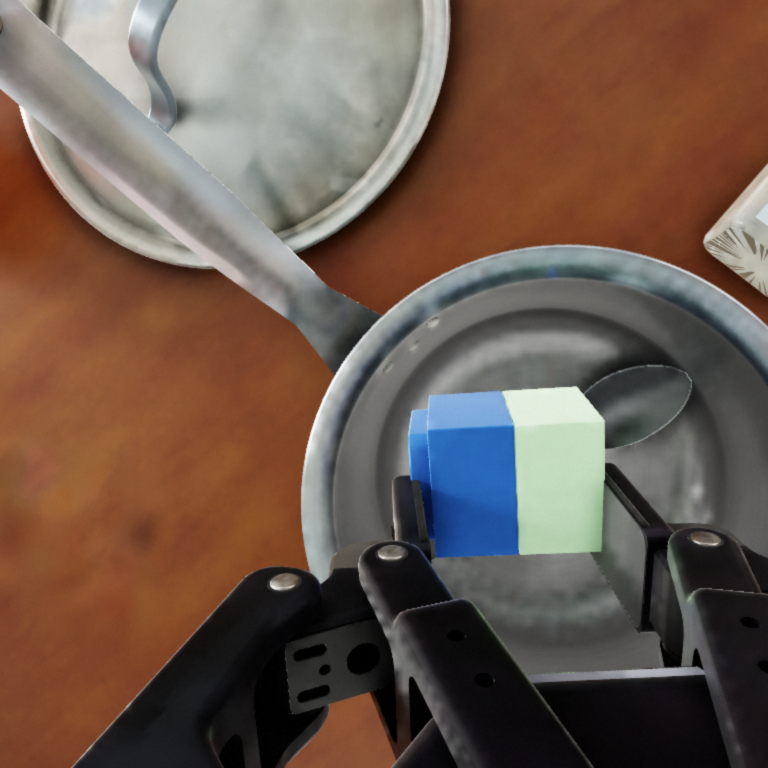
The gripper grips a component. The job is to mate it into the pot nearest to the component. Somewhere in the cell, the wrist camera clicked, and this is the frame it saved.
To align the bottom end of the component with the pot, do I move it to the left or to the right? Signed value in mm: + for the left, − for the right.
-15.7

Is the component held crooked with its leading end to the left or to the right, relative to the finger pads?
right

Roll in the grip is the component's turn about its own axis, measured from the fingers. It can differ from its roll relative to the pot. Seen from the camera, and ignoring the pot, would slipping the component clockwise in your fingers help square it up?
Yes

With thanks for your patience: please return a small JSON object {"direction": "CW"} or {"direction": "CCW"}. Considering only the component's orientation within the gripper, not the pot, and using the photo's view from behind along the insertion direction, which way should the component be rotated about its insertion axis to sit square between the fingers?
{"direction": "CW"}

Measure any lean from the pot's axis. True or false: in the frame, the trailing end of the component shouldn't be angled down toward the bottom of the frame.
True

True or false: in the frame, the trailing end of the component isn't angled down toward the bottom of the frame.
False

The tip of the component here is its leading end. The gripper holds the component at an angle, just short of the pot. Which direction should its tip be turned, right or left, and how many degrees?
Right, 5 degrees

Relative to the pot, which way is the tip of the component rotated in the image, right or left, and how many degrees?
Left, 5 degrees

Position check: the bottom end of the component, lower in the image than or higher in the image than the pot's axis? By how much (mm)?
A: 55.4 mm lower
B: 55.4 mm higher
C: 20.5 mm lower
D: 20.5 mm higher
D

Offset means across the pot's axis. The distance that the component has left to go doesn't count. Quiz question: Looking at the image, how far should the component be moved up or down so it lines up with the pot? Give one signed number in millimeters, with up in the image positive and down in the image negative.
-20.5 mm
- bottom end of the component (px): (504, 447)
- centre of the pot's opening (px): (558, 511)
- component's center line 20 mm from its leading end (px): (512, 473)
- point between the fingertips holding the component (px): (501, 502)
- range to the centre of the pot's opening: 21.0 cm

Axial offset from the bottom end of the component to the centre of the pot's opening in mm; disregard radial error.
Unclear from nearly end-on: about 1 to 23 mm. A side view would help.
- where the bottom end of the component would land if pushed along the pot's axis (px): (503, 440)
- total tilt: 14°
